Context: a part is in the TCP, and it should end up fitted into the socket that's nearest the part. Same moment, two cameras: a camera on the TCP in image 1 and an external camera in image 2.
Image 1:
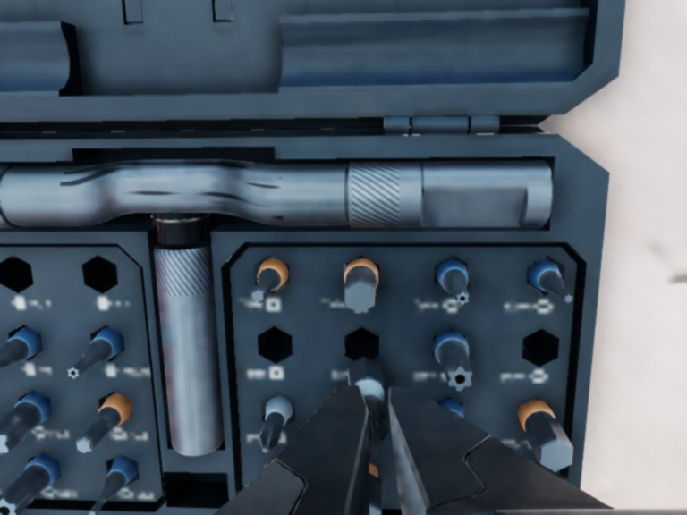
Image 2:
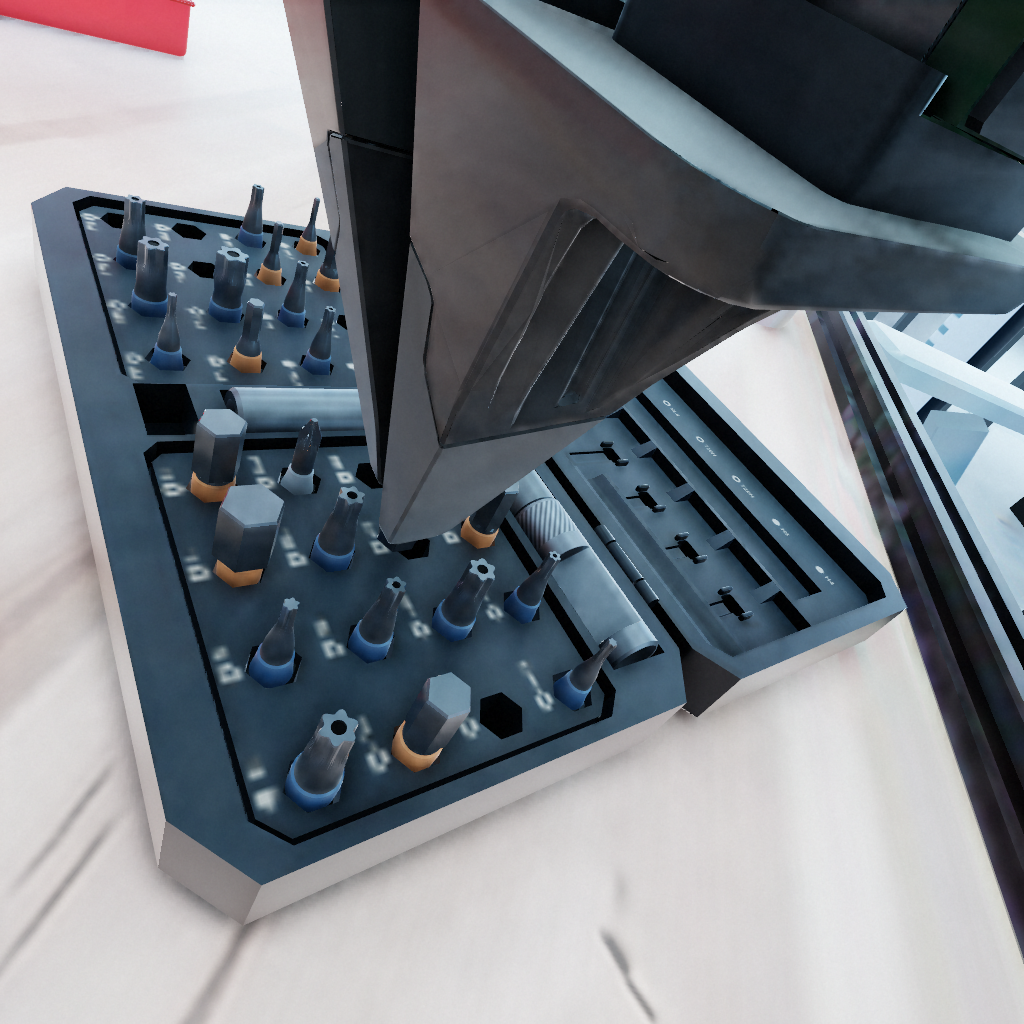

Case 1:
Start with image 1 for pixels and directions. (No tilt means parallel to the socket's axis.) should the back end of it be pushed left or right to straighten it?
left

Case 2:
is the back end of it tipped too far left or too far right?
right

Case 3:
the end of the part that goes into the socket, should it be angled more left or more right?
right

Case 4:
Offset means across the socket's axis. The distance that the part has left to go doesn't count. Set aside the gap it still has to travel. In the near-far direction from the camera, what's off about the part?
It's too far from the camera.

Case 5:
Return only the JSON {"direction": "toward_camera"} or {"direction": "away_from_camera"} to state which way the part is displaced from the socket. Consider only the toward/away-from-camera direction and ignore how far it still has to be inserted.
{"direction": "away_from_camera"}

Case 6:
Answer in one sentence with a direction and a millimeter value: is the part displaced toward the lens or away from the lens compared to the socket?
It is displaced 4 mm away from the lens.

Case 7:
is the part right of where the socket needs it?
yes
